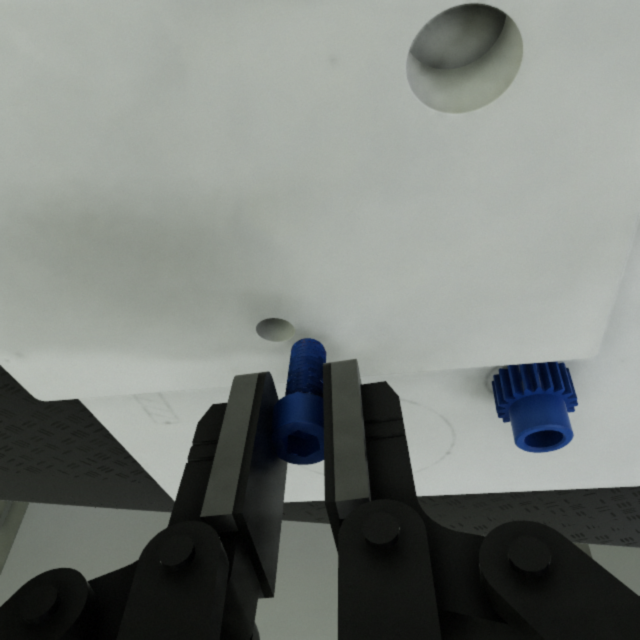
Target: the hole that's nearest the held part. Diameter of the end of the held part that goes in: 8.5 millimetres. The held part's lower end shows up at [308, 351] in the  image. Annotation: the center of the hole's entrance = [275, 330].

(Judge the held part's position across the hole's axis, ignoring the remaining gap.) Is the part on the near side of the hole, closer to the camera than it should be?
No
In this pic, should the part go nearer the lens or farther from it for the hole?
Nearer
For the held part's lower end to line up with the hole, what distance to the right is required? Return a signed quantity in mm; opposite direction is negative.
-8.1
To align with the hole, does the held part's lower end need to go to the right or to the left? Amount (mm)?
8.1 mm left
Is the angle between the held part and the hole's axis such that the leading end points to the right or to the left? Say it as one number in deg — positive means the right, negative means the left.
1.1
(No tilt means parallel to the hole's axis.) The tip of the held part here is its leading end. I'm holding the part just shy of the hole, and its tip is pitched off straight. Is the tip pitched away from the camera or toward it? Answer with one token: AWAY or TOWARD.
AWAY
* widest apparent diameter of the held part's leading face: 36 px
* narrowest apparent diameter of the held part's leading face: 27 px
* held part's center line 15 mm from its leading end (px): [305, 398]
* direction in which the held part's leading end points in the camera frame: [0.03, -0.61, 0.79]
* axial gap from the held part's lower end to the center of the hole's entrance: 4.9 mm
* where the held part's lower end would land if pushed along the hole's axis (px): [309, 335]
